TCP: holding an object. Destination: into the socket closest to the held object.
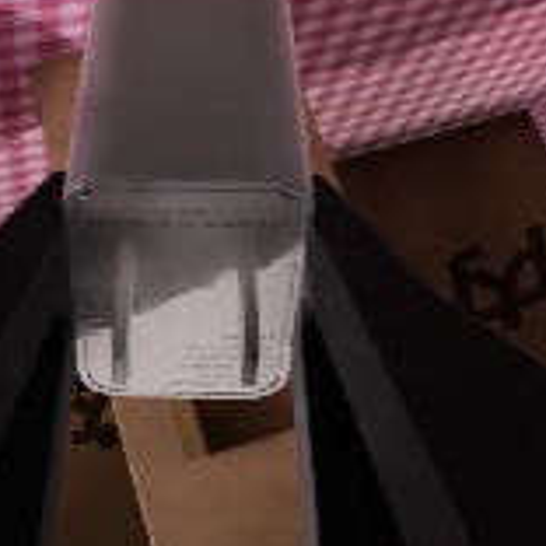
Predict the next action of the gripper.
Tilt the object's rear end 11.2° left and 27.4° down in the image, pivoting on its leading end. Roll it 14.6° counterclockwise, as seen from its rear end. Shift the object 1.6 mm right. Then slide it straight in.
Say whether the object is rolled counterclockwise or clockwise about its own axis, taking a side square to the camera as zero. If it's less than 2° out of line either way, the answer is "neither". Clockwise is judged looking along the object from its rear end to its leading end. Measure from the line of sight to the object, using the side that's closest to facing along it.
neither
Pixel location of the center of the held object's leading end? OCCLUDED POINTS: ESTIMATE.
(185, 270)
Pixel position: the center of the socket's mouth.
(229, 308)
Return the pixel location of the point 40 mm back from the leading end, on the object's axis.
(190, 49)
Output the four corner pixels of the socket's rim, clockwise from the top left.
(114, 212), (267, 159), (354, 407), (186, 462)
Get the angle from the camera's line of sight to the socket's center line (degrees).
13.1°
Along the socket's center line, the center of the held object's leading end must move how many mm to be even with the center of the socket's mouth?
Hard to tell from nearly end-on: roughly 19 to 37 mm. A look from the side would settle it.
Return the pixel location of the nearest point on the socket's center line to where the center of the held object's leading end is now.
(196, 272)
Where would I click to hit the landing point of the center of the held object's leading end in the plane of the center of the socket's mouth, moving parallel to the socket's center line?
(219, 306)
